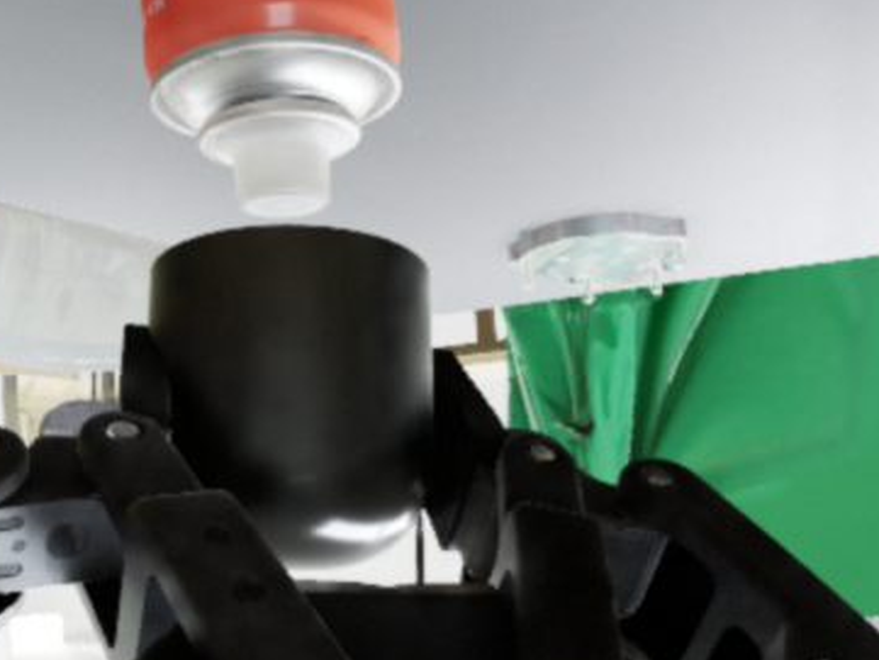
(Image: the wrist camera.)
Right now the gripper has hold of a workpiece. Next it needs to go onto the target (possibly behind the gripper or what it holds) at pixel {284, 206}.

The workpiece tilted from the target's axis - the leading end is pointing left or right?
Right
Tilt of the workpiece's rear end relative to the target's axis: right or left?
Left
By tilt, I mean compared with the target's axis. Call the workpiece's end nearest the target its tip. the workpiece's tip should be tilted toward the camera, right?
yes
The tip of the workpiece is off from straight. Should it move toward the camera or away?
toward
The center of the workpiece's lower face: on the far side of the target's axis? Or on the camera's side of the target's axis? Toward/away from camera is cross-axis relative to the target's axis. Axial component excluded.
Camera's side
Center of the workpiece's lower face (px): (290, 279)
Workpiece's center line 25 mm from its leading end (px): (288, 411)
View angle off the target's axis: 74 degrees
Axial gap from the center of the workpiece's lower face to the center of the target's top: 15 mm
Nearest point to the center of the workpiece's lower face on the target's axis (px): (289, 283)
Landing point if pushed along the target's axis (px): (284, 200)
